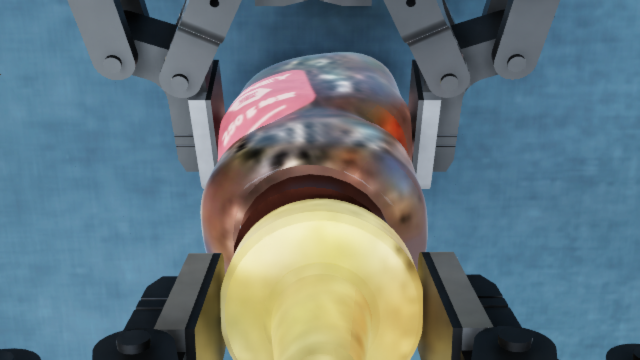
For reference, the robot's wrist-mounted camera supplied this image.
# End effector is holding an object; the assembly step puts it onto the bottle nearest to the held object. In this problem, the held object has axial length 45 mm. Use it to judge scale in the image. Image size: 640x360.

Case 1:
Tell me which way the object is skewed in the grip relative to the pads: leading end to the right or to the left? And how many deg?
Right, 0.6 deg
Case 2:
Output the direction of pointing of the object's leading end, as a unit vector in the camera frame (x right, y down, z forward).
[0.00, -0.15, 0.99]
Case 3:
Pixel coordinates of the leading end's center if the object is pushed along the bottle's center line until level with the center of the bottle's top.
(321, 276)
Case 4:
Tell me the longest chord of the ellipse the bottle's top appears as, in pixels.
161 px
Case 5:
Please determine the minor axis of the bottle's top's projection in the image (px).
144 px
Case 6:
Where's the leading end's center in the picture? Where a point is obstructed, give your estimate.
(321, 291)
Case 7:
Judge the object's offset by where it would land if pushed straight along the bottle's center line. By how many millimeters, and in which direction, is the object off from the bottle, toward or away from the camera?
3 mm away from the camera
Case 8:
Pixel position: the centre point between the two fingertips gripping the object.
(321, 306)
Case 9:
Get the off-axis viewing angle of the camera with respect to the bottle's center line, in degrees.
25.7 deg
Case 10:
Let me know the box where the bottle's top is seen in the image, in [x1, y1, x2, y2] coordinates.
[233, 187, 393, 333]
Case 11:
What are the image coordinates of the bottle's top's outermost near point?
(314, 187)
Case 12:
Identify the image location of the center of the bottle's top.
(313, 263)
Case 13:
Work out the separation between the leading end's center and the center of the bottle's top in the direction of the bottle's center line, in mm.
8 mm
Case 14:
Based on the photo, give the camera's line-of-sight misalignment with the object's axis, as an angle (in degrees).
17.2 deg
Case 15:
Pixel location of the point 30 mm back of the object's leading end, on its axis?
(321, 342)
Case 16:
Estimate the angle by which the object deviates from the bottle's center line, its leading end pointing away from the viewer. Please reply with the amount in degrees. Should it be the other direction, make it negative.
10.6
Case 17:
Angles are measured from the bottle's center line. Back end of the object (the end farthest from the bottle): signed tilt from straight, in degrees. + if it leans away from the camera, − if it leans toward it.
-10.6°
